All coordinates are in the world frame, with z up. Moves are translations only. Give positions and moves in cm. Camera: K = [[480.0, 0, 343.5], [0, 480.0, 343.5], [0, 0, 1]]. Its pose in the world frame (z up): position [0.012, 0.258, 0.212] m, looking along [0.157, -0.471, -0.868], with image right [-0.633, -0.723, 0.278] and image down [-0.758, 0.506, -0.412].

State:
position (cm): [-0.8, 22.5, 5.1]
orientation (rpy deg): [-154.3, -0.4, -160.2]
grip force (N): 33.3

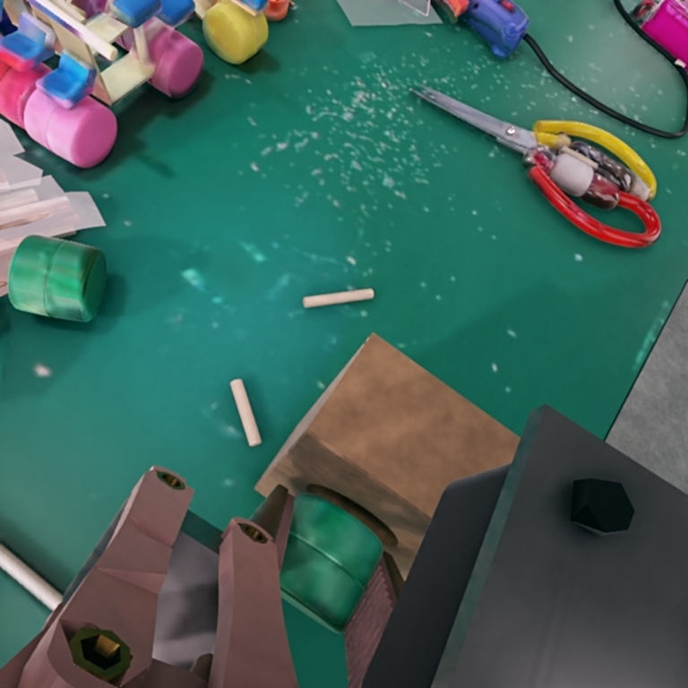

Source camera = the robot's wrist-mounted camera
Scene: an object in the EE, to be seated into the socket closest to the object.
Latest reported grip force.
33.3 N
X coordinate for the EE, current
-0.8 cm
